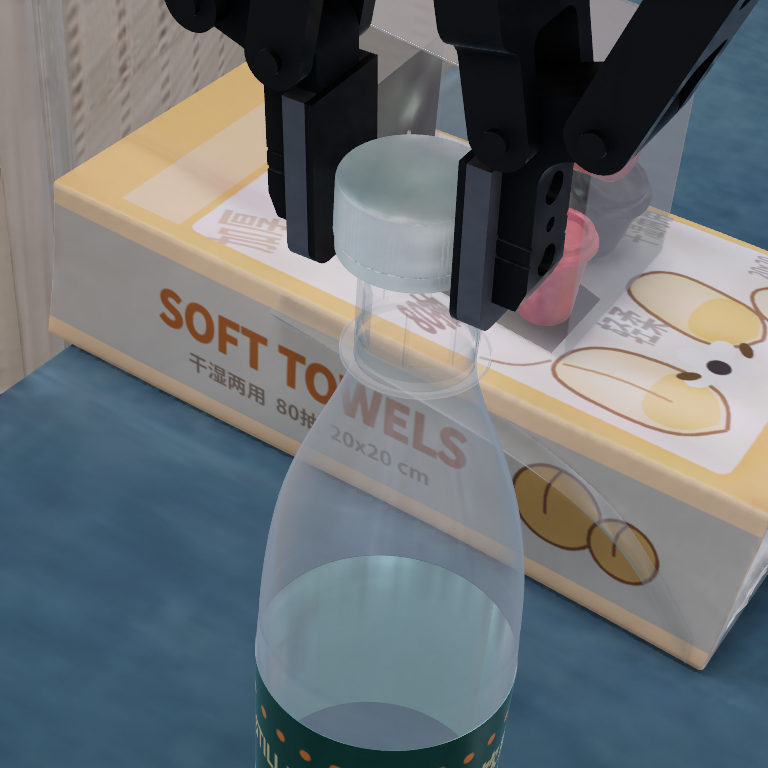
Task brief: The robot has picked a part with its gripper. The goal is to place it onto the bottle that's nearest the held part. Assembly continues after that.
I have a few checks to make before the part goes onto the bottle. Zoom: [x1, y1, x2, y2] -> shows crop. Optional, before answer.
[290, 100, 600, 410]
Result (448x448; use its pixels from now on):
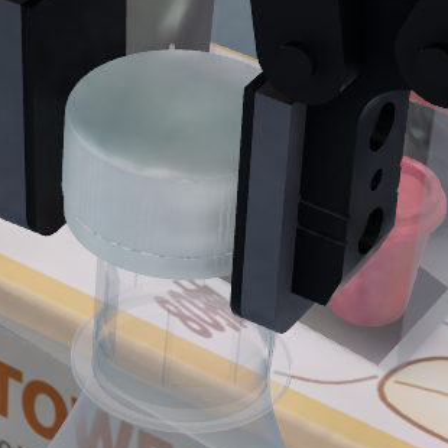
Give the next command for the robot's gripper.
Move the part 2.3 mm right. Then guide it straight on.
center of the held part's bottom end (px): (177, 213)
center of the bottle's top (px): (191, 256)
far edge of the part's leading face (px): (183, 151)
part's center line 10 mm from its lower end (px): (182, 151)
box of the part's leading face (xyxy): [64, 150, 290, 281]
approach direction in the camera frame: [-0.06, 0.78, 0.62]
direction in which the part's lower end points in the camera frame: [-0.05, 0.77, 0.63]
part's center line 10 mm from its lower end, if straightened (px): (183, 150)
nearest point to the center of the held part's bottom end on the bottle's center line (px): (195, 212)
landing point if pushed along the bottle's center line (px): (173, 257)
